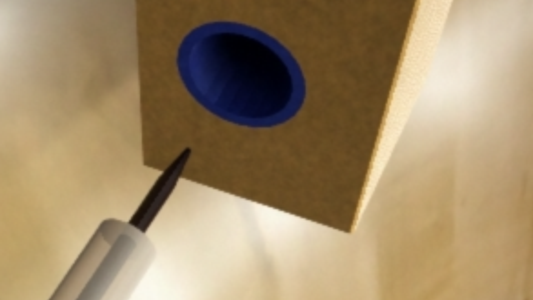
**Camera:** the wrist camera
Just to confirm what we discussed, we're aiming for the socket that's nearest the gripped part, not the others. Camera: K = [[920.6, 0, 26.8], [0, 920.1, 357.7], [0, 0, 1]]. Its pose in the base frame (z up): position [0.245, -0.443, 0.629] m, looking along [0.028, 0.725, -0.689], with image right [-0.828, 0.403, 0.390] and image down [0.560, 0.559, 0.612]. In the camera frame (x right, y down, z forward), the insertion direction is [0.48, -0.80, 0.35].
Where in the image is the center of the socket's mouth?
(239, 77)
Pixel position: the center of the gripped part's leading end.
(188, 150)
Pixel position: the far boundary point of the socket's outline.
(220, 108)
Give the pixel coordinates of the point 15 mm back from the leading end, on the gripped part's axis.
(131, 234)
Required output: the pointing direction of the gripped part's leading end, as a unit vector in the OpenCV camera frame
[0.53, -0.78, 0.31]
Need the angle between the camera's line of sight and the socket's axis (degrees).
49
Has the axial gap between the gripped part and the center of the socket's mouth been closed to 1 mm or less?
No
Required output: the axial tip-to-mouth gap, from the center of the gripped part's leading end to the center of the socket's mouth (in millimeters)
6.0
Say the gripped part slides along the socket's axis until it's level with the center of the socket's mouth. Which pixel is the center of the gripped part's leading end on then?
(207, 117)
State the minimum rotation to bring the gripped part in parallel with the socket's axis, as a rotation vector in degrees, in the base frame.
[0, -4, 0]
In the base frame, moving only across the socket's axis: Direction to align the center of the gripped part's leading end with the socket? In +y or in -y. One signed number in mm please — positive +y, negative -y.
-7.1
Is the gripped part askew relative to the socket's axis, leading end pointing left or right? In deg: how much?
3° right
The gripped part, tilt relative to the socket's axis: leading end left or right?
Right
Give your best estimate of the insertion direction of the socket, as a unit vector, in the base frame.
[-0.84, 0.00, -0.54]
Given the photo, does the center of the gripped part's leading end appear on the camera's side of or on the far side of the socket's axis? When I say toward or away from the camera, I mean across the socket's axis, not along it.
Far side
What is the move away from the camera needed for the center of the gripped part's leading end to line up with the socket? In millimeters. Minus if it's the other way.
-9.6
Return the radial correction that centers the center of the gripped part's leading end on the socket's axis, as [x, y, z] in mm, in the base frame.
[-3.5, -7.1, 5.4]
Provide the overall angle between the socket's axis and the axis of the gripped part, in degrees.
4
